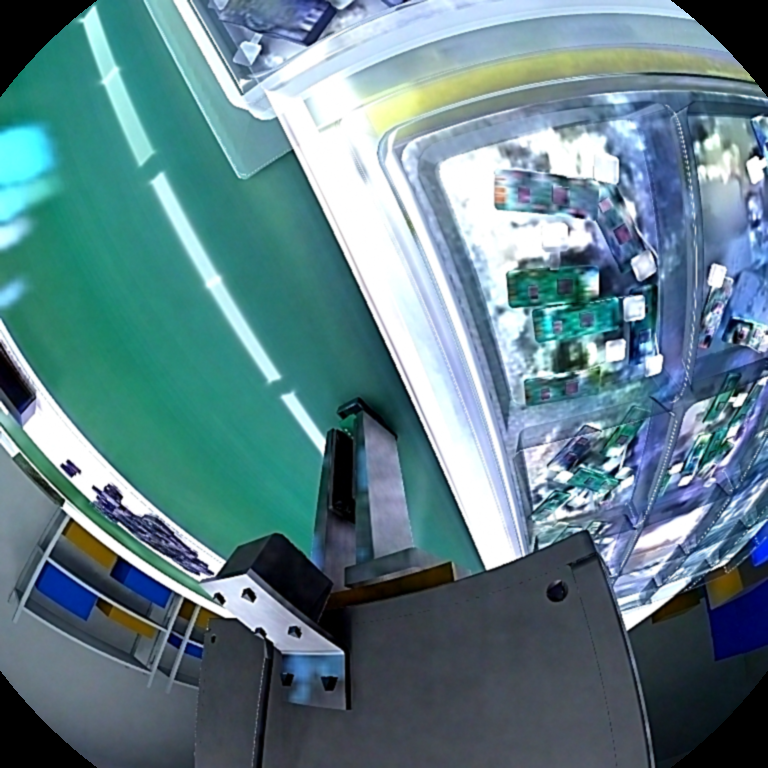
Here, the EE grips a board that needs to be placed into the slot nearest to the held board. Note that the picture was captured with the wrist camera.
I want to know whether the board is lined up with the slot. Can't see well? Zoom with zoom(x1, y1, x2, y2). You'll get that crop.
zoom(310, 380, 410, 480)
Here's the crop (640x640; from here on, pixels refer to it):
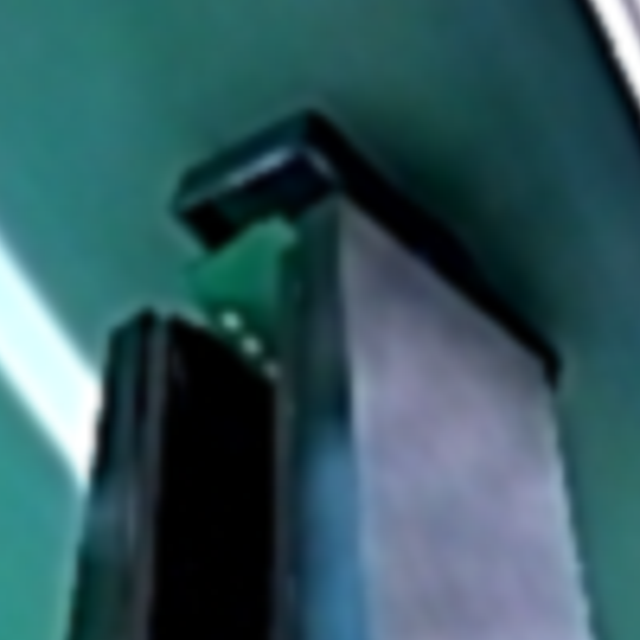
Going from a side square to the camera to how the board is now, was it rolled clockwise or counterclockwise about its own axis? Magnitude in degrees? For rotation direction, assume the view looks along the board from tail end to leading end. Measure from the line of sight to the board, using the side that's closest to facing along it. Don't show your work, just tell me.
32° clockwise
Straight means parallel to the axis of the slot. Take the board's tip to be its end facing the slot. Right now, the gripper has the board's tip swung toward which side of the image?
Right
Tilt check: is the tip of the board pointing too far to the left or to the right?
right
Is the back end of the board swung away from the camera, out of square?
No
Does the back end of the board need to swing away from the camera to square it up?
Yes
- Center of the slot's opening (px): [366, 305]
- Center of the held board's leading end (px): [345, 379]
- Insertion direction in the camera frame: [0.16, -0.62, 0.77]
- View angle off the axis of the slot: 48°
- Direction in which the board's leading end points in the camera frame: [0.17, -0.38, 0.91]
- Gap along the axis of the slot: 8.2 mm
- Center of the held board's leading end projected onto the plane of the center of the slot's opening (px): [366, 303]
